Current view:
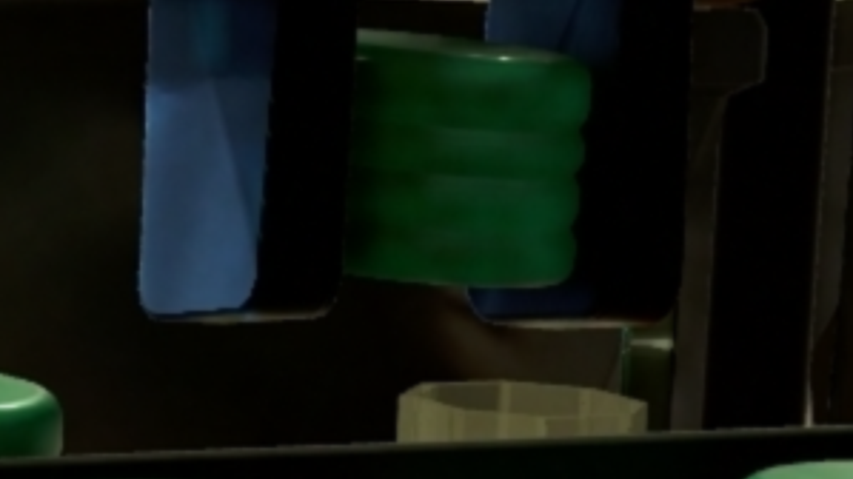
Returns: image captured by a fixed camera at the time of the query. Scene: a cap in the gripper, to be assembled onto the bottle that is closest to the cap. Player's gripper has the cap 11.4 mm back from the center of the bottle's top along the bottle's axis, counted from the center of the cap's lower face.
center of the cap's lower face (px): (409, 265)
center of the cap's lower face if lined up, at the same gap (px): (532, 259)
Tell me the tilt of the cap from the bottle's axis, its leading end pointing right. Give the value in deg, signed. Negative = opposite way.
-3
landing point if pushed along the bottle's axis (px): (401, 408)
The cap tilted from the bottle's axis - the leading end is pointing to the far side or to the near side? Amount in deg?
1 degree to the near side
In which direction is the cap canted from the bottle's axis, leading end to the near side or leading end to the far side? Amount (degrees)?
1 degree to the near side
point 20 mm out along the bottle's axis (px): (538, 153)
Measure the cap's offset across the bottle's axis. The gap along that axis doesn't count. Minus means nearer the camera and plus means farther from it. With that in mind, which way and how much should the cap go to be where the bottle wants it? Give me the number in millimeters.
+8.9 mm
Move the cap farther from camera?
Yes
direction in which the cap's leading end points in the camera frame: [-0.10, 0.98, 0.15]
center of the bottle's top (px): (523, 399)
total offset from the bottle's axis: 13.2 mm
